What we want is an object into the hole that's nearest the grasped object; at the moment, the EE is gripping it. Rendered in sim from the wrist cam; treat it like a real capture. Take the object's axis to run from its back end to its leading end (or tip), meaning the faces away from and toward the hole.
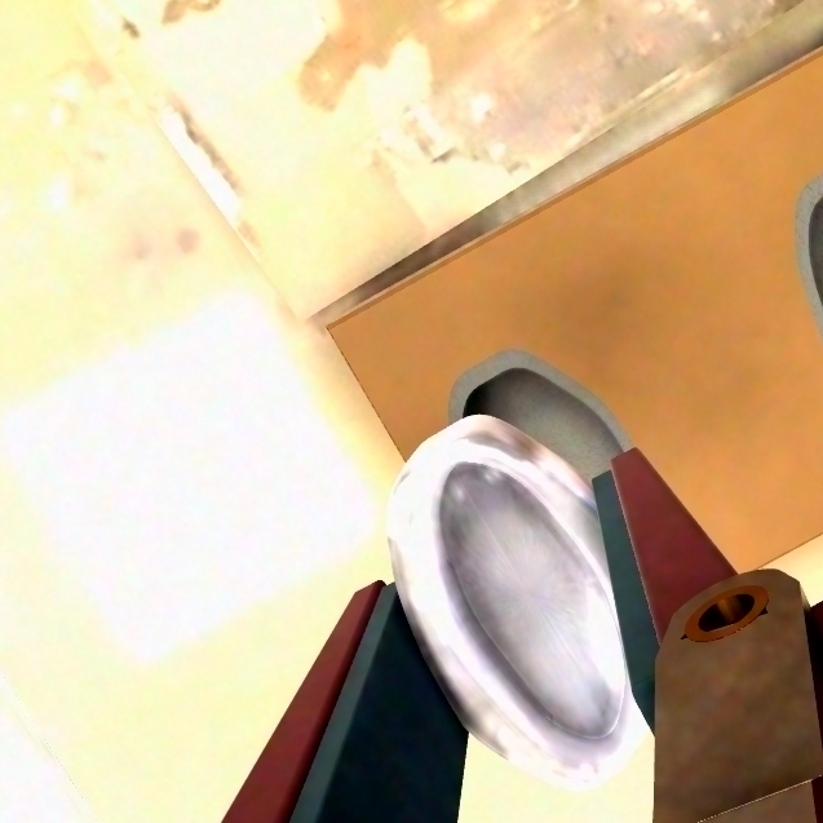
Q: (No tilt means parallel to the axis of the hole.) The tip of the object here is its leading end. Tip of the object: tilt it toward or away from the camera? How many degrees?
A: Toward, 2°
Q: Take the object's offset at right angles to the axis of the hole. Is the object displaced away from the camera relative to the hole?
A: No
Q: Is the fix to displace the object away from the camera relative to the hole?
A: Yes
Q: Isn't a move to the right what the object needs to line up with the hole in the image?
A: Yes
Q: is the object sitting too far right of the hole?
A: no
